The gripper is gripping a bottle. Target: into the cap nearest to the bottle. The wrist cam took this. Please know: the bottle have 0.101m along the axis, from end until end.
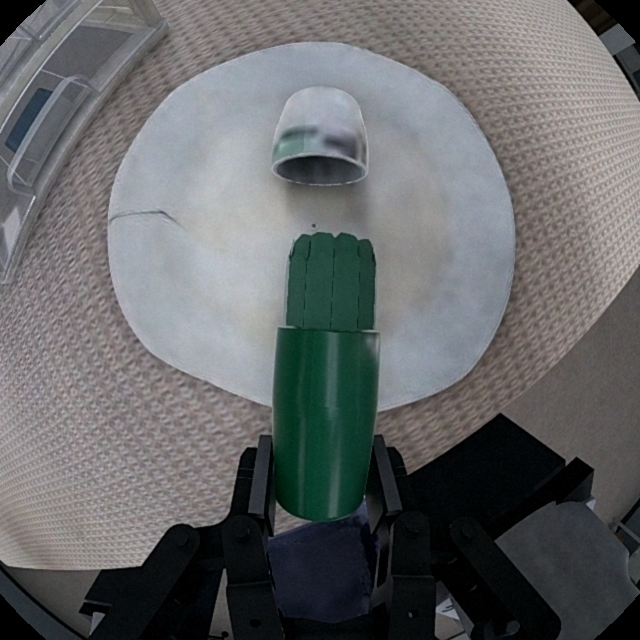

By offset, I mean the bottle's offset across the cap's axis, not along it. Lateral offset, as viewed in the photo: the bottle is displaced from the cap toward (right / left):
Right

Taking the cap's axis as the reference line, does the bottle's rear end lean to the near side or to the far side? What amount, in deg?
9.9 degrees to the near side

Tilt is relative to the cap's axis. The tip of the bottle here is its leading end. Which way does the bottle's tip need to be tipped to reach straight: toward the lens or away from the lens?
Toward the lens, by 9.9°.

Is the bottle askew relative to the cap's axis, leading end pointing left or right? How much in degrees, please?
0.6 degrees right

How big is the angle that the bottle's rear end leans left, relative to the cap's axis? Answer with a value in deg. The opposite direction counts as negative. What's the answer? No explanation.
0.6

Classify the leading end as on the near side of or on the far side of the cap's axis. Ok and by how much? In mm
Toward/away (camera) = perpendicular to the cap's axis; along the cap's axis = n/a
7 mm to the near side

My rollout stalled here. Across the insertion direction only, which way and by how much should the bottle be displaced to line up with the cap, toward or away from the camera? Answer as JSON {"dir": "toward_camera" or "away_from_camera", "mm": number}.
{"dir": "away_from_camera", "mm": 7}

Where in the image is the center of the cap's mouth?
(319, 172)

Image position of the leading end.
(333, 243)

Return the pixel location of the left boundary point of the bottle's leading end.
(292, 241)

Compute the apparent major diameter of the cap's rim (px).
87

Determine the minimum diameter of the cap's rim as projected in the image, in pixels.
28

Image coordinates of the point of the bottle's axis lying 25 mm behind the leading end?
(329, 311)

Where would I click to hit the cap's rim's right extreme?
(362, 174)

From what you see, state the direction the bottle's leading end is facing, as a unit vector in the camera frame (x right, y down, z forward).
[0.05, -1.00, 0.00]

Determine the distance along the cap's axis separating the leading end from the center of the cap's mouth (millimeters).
30

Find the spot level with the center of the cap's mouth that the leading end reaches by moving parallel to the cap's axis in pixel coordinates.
(336, 166)

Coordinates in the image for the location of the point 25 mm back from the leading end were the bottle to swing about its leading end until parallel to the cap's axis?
(330, 310)
